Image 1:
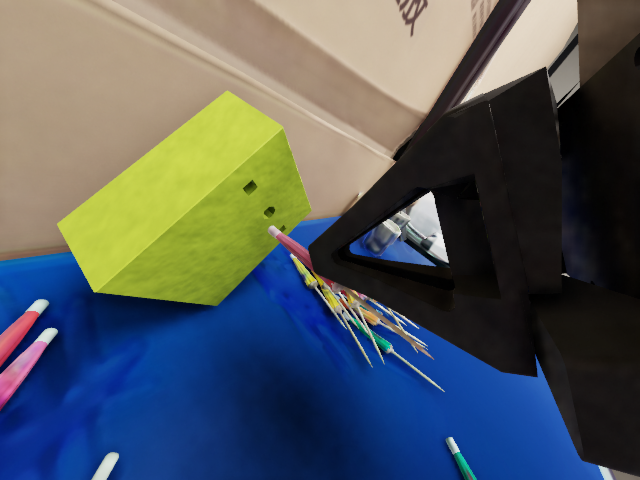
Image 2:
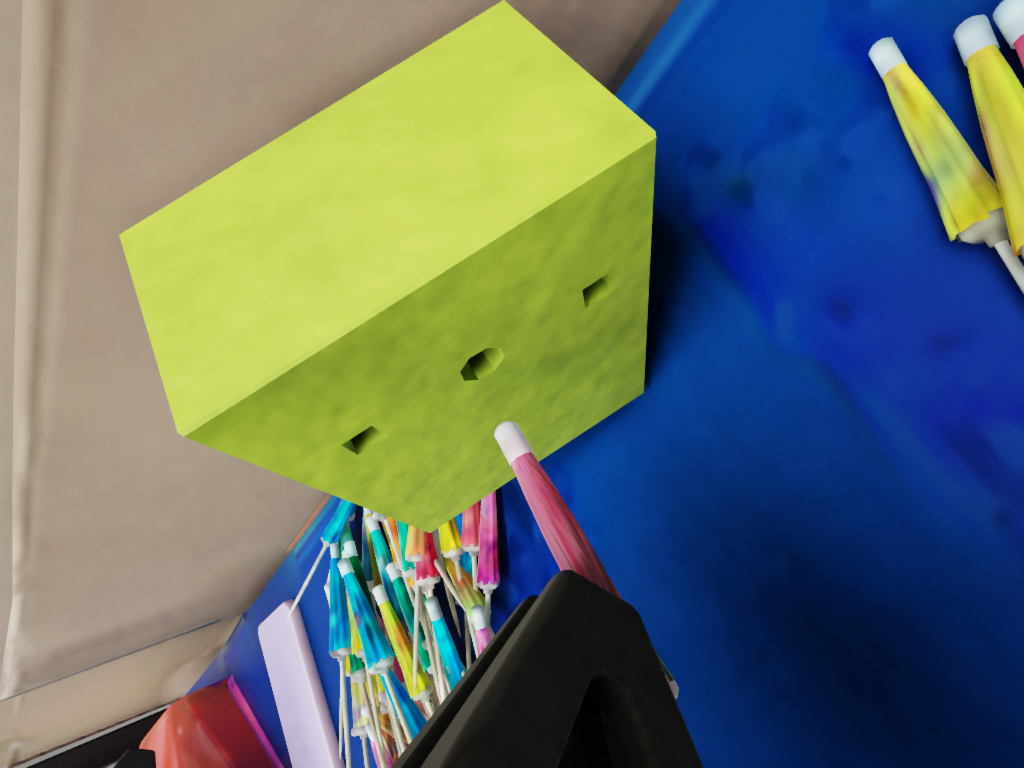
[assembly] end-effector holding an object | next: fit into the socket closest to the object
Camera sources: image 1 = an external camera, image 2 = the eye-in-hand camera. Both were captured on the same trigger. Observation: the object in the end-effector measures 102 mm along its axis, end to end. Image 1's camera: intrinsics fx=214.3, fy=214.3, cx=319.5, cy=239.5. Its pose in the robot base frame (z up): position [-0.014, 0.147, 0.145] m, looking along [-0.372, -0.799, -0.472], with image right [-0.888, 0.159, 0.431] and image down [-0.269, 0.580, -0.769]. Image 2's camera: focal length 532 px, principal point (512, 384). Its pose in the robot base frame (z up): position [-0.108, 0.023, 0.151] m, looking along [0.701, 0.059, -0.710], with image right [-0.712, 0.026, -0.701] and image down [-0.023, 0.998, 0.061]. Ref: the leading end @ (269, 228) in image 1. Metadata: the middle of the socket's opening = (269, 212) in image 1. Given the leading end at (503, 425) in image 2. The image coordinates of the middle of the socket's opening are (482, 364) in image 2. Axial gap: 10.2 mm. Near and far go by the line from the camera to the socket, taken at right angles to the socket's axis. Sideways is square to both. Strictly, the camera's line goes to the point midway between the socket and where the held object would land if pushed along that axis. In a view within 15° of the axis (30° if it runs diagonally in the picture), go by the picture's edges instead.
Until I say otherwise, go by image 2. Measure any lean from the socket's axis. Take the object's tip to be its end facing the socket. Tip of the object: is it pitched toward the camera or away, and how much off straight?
Away, 3°
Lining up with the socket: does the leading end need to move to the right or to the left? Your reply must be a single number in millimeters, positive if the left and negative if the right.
-3.0
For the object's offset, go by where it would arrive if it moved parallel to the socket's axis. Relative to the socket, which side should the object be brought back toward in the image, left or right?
Right
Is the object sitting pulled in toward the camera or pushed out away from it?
Pushed out away from the camera, 7.0 mm.
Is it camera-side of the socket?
No.
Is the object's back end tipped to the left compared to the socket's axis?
Yes
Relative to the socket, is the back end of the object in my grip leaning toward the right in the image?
No
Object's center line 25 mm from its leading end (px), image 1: (300, 252)
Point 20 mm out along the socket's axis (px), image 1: (290, 231)
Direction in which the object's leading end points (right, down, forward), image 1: [-0.75, -0.55, 0.38]
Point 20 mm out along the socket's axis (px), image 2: (536, 446)
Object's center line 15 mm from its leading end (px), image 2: (538, 490)
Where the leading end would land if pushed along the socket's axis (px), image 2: (478, 386)
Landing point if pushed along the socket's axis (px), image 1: (258, 218)
